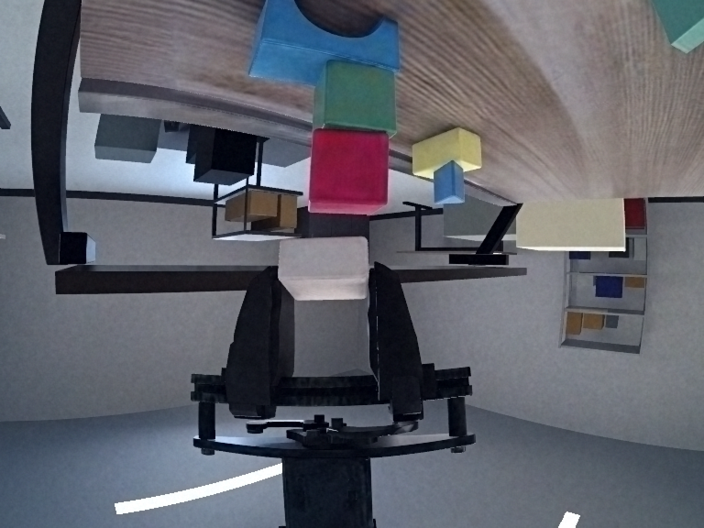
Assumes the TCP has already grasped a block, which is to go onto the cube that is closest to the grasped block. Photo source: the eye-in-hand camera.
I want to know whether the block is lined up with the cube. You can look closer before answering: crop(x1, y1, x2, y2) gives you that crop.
crop(180, 130, 400, 350)
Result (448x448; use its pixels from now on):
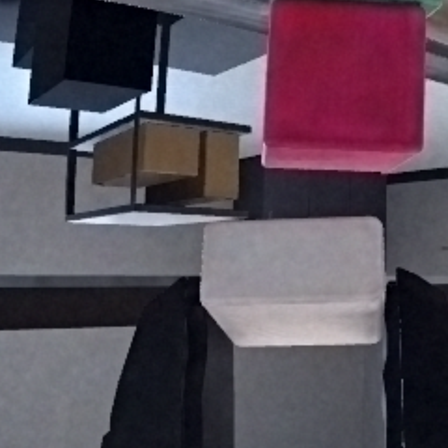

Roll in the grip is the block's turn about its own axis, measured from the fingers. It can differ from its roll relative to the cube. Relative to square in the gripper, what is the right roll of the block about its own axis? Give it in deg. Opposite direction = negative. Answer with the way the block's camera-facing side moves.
-0.6

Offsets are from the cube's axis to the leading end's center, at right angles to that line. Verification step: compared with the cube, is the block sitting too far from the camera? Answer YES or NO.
NO

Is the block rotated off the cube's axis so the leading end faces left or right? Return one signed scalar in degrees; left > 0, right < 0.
0.9

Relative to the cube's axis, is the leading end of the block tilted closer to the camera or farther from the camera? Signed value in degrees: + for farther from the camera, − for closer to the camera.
21.0

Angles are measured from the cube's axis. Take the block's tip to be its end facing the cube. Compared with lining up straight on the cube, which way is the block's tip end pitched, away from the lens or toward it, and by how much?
Away from the lens, 21.0°

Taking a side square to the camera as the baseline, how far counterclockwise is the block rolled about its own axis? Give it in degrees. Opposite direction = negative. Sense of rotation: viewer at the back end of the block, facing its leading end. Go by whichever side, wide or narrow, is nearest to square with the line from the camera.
6.3

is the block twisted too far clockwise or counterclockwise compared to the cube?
counterclockwise

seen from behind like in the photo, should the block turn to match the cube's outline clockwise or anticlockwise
clockwise

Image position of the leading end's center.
(300, 248)

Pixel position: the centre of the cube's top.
(335, 161)

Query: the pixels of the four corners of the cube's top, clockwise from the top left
(263, 146), (425, 152), (392, 173), (261, 169)

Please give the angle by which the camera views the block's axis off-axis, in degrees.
67.9

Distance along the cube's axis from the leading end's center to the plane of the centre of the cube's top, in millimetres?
18.0 mm

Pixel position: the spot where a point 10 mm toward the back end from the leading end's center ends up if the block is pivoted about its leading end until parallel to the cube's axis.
(299, 302)

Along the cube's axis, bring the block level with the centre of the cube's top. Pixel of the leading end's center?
(302, 154)

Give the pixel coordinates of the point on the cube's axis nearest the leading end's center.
(334, 250)
